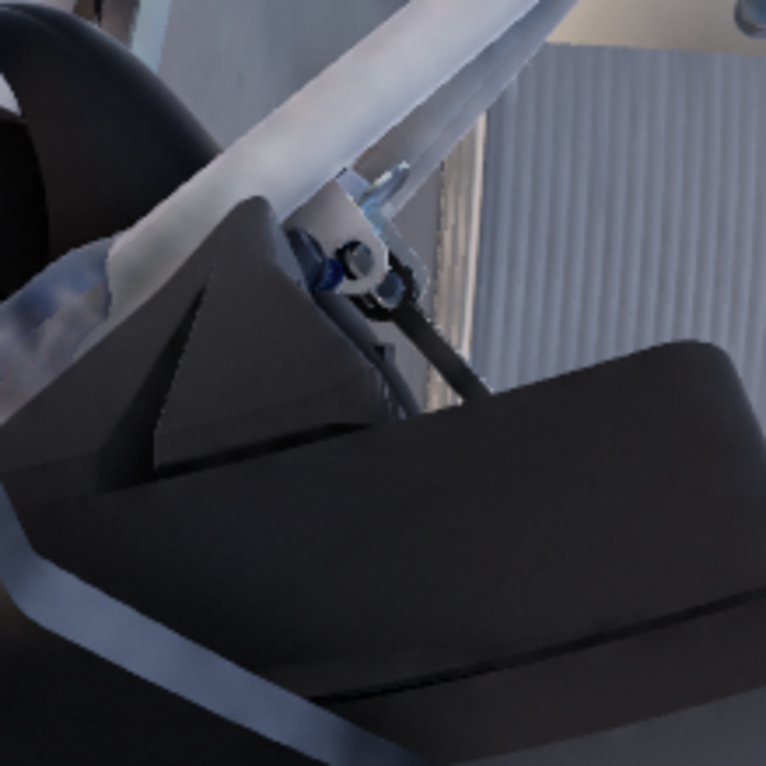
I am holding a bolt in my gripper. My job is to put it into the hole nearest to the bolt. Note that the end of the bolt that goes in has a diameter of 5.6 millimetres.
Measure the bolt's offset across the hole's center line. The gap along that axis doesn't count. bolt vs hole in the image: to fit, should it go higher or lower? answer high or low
high

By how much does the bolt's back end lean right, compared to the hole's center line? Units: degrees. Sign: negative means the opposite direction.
-10

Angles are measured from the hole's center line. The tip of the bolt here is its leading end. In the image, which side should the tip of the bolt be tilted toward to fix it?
Left
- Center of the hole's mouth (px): (352, 260)
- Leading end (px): (328, 274)
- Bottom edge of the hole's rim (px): (353, 280)
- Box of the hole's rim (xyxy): [333, 240, 373, 280]
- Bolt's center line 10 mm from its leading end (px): (307, 269)

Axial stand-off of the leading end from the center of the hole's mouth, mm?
Hard to tell from nearly end-on: roughly 0 to 7 mm. A side view would help.
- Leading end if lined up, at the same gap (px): (350, 259)
